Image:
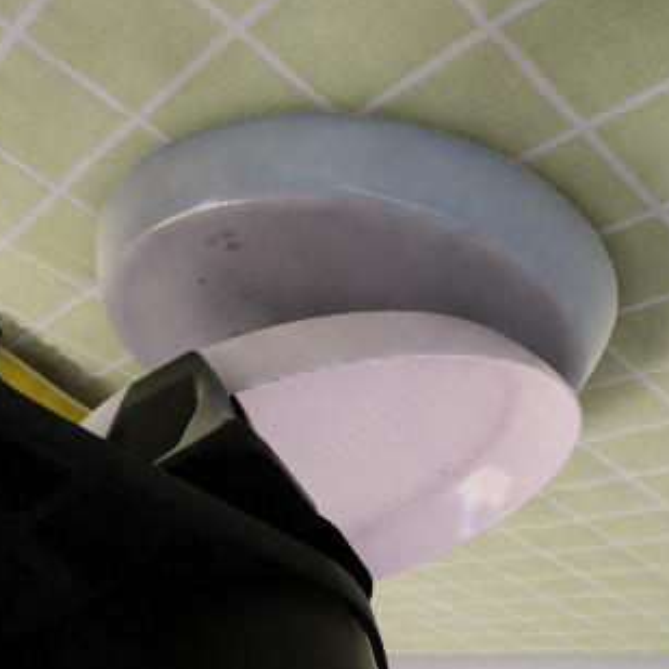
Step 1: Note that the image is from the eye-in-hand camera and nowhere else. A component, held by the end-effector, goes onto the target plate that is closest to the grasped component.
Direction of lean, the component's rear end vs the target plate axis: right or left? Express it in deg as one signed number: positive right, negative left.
24

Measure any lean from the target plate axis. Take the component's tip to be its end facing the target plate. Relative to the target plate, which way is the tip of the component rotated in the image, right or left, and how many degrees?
Left, 24 degrees

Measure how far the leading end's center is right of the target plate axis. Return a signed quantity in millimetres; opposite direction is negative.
-7.8

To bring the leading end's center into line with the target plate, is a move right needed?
Yes

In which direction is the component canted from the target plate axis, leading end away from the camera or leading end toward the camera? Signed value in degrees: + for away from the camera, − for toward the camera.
5

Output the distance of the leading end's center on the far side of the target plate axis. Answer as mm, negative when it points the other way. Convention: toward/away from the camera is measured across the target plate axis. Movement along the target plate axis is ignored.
11.0

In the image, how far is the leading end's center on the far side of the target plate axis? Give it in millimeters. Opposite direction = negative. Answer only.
11.0

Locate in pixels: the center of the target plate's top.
(335, 357)

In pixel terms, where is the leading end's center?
(294, 459)

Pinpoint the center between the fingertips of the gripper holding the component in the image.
(175, 392)

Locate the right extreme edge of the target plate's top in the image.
(570, 401)

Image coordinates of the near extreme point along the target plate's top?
(368, 203)

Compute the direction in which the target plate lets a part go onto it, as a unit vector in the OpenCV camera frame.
[0.19, -0.86, 0.48]

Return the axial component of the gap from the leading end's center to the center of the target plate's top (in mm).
36.4 mm

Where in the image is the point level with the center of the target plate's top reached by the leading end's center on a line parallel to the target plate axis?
(311, 368)

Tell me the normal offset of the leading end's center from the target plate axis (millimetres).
13.4 mm
